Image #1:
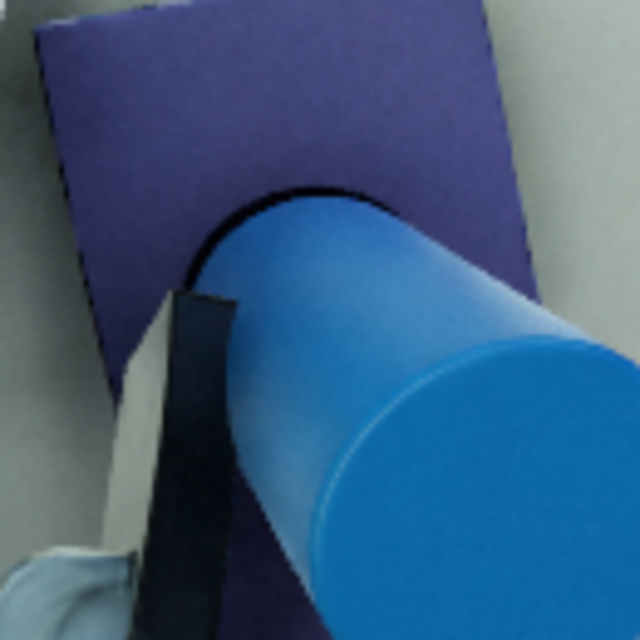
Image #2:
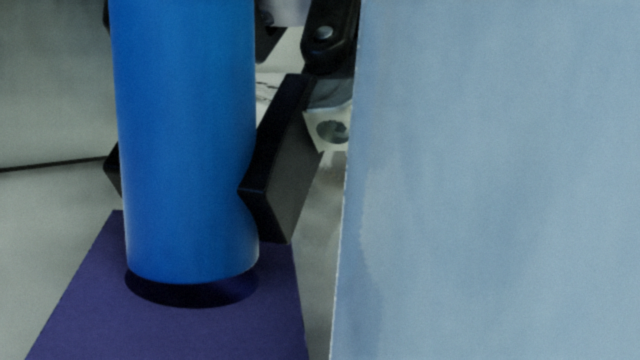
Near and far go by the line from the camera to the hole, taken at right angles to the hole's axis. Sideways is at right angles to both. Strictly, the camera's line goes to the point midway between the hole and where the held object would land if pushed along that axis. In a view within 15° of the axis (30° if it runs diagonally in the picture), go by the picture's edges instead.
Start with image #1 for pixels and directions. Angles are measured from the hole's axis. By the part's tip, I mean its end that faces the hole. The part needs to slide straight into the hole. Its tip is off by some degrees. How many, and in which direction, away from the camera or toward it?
3 degrees, toward the camera.
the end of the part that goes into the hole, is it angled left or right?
left
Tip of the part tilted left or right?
Left
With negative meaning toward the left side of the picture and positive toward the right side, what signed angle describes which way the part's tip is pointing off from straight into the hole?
-5°
